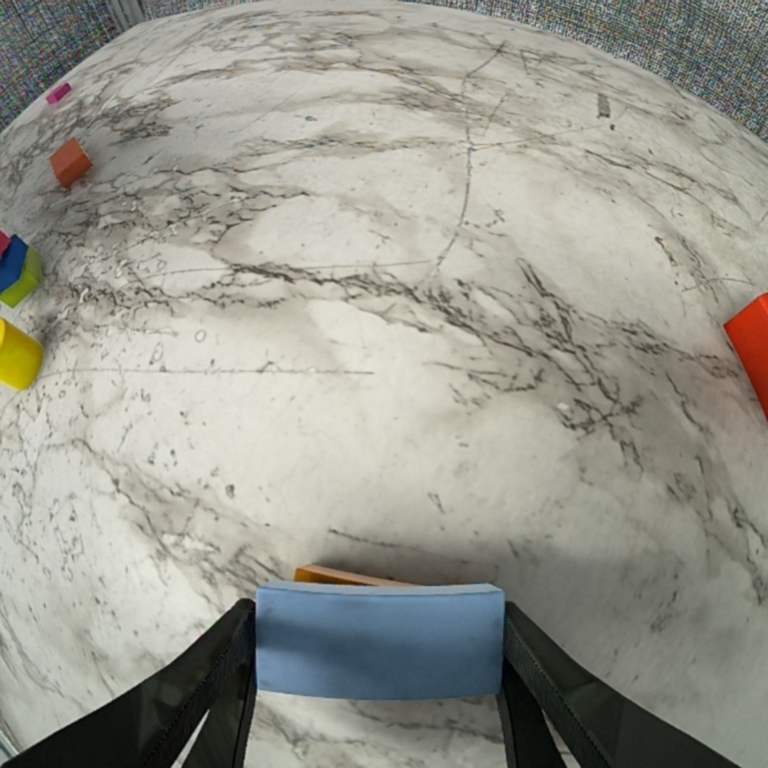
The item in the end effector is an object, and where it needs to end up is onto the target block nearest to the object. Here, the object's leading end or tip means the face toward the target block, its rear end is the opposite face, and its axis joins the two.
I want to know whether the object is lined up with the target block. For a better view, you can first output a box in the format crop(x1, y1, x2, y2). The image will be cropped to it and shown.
crop(150, 380, 530, 760)
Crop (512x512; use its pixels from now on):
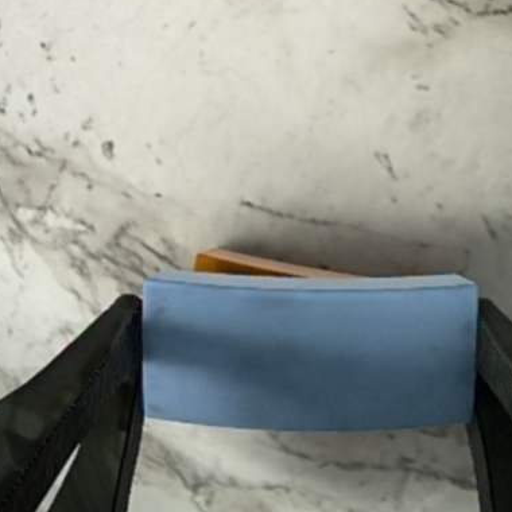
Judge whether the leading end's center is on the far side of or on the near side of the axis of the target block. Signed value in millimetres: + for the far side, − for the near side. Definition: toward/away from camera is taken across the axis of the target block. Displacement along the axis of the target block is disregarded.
-2
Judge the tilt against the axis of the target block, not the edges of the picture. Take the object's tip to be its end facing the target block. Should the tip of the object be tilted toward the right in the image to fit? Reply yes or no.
yes
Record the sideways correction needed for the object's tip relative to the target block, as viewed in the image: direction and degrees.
Right, 4°
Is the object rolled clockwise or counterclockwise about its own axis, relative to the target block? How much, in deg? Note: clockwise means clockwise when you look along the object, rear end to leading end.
Counterclockwise, 9°
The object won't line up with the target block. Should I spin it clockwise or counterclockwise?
Spin it 9° clockwise.
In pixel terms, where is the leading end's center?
[309, 343]
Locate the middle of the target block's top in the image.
[313, 340]
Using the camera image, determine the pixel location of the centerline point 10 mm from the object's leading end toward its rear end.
[309, 357]
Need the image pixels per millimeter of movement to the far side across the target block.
4.2
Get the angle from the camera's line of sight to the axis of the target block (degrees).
17°
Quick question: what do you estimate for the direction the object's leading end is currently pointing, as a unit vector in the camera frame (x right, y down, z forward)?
[-0.01, 0.35, 0.94]
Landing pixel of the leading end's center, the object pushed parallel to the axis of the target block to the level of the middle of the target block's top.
[311, 333]
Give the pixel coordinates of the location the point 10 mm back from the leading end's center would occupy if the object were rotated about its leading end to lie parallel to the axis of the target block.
[305, 357]
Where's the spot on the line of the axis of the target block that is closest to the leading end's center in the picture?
[310, 350]
